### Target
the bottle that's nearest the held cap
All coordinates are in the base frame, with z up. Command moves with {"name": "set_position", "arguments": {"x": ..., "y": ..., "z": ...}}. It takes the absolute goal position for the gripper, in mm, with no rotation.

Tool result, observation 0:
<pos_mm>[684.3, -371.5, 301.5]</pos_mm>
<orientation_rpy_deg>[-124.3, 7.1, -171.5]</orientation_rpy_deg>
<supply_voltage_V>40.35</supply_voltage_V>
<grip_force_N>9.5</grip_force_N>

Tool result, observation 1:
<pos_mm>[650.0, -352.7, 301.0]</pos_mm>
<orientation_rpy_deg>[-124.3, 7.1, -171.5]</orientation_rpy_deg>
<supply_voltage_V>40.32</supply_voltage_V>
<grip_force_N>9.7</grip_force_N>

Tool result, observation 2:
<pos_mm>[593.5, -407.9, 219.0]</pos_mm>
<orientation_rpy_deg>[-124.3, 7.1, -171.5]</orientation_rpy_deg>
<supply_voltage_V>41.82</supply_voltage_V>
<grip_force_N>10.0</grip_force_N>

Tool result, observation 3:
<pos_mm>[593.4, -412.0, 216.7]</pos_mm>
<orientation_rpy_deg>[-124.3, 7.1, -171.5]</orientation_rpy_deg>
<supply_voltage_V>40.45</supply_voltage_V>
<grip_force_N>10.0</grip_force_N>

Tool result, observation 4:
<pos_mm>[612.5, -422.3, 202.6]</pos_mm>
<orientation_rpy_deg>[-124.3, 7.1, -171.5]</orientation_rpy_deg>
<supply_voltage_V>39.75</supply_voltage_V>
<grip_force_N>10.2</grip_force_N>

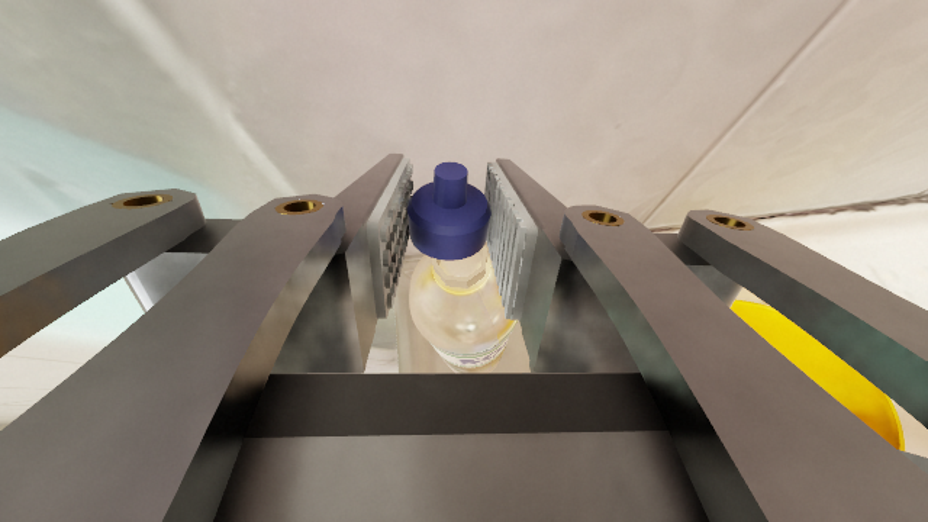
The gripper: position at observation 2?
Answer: [593.5, -407.9, 219.0]
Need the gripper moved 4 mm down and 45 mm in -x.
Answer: {"name": "set_position", "arguments": {"x": 567.5, "y": -422.3, "z": 198.6}}
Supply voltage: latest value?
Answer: 39.75 V
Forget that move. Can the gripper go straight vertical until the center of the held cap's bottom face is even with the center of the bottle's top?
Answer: {"name": "set_position", "arguments": {"x": 612.5, "y": -422.3, "z": 191.1}}
